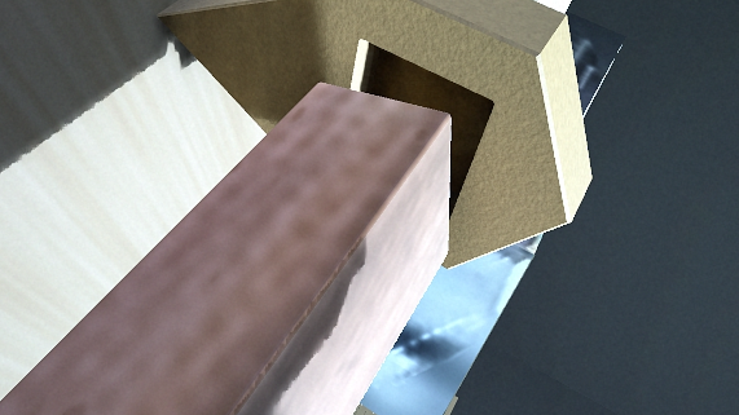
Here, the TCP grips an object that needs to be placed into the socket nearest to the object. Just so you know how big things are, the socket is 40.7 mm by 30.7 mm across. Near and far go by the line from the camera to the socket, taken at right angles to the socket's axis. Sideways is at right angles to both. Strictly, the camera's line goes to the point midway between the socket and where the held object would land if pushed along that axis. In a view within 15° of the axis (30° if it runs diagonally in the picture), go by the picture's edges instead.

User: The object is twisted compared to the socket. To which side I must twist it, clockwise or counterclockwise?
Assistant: Clockwise

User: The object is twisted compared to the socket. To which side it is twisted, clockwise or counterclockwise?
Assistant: Counterclockwise

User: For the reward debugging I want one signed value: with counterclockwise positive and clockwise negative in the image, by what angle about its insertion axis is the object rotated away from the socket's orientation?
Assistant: 14°

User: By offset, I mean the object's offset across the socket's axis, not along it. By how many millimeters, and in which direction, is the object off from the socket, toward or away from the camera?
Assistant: 4.6 mm away from the camera
